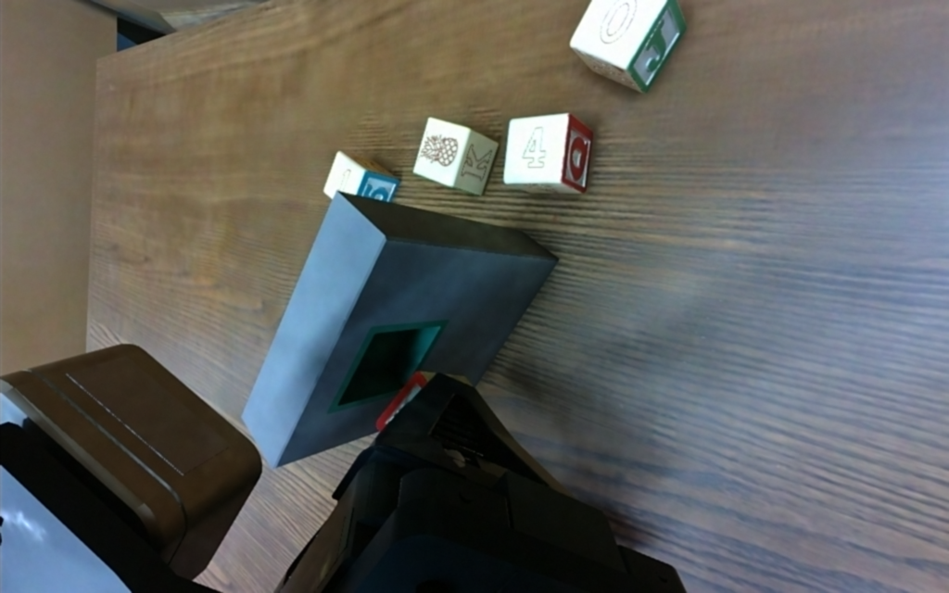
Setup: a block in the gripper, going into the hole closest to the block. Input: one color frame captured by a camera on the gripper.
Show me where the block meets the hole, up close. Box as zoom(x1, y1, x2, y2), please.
zoom(310, 300, 520, 510)
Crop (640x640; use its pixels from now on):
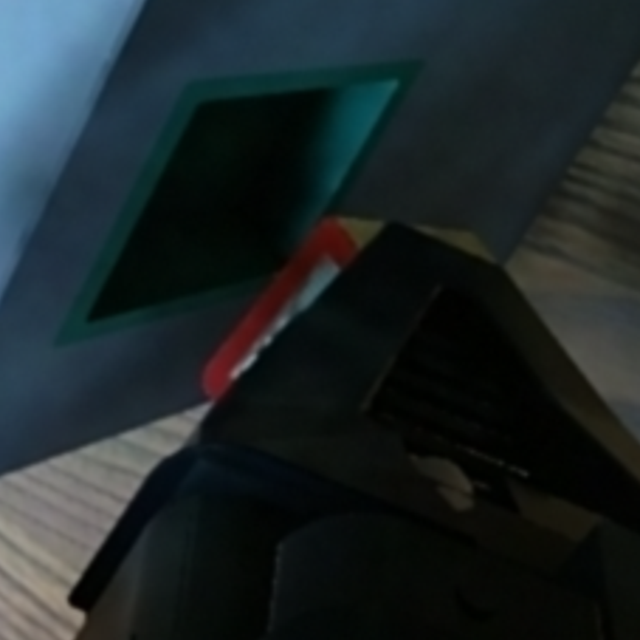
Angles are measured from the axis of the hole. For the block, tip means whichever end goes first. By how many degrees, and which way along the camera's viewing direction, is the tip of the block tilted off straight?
6° away from the camera
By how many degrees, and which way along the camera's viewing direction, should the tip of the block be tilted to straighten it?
6° toward the camera
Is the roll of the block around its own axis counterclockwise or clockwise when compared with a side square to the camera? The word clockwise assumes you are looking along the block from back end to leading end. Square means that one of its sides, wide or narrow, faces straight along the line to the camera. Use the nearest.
Counterclockwise
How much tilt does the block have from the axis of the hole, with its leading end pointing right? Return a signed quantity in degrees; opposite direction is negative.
6
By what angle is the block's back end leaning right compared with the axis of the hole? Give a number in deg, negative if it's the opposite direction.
-6
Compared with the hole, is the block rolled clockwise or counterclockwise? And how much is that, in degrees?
10° clockwise
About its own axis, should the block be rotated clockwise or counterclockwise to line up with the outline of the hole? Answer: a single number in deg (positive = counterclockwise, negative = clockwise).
10
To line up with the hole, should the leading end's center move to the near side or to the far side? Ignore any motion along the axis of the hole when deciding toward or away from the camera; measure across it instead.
Near side
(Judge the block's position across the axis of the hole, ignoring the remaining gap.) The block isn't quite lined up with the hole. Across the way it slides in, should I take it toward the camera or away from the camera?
toward
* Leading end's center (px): (339, 297)
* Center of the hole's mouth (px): (249, 195)
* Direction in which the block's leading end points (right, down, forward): [-0.57, -0.61, 0.56]
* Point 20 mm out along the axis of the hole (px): (343, 304)
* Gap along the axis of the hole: 12.1 mm
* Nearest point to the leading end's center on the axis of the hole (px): (305, 260)
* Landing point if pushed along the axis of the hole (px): (287, 236)
